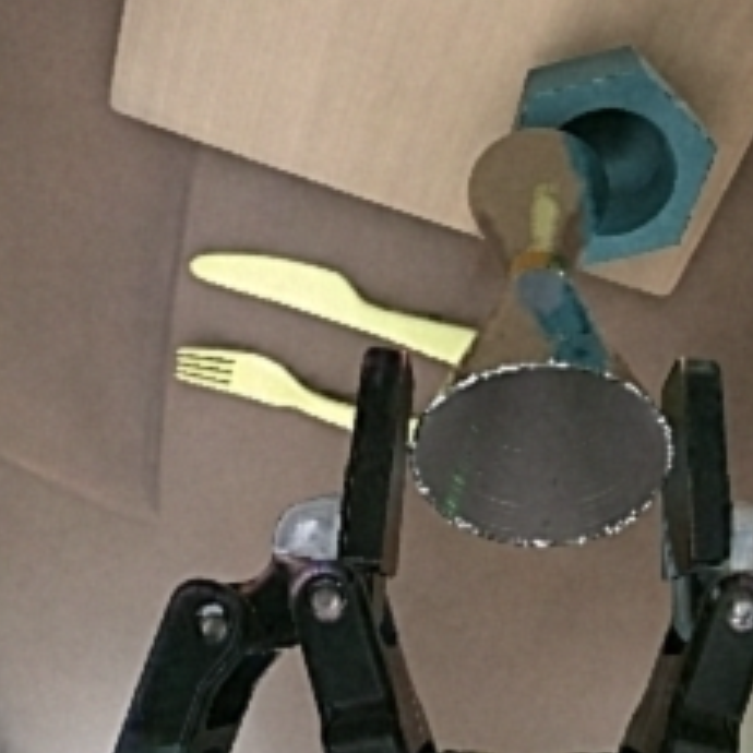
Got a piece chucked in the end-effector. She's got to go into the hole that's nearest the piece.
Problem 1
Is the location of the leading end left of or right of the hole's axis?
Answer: left
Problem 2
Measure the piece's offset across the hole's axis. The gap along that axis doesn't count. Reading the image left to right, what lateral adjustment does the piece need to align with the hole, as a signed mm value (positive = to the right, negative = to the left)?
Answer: +22.7 mm
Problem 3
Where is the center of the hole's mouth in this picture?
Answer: (608,174)
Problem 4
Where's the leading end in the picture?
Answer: (538,194)
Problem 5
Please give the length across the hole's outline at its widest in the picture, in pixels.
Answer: 139
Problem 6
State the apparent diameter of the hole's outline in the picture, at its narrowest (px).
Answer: 127
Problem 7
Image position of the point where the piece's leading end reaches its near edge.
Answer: (528,127)
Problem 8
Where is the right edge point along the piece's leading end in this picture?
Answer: (609,185)
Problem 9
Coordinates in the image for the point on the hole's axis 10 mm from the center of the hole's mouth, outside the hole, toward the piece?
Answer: (611,187)
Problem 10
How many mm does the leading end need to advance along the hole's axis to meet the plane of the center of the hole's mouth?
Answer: Unclear at this size: probably 5 to 30 mm. A closer look would help.
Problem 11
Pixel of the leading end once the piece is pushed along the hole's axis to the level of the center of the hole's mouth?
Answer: (538,183)
